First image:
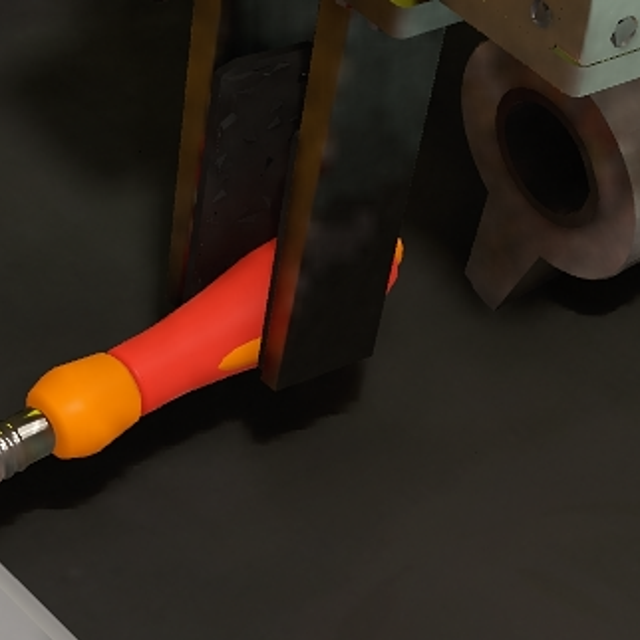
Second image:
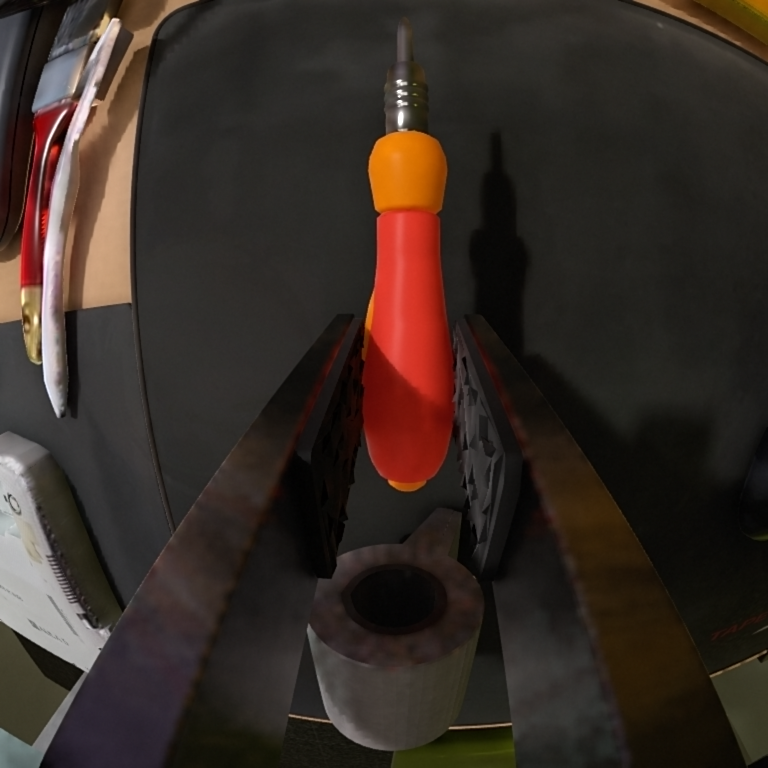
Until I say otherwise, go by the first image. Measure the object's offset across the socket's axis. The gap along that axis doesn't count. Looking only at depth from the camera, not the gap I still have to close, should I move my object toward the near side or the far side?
Toward the near side.
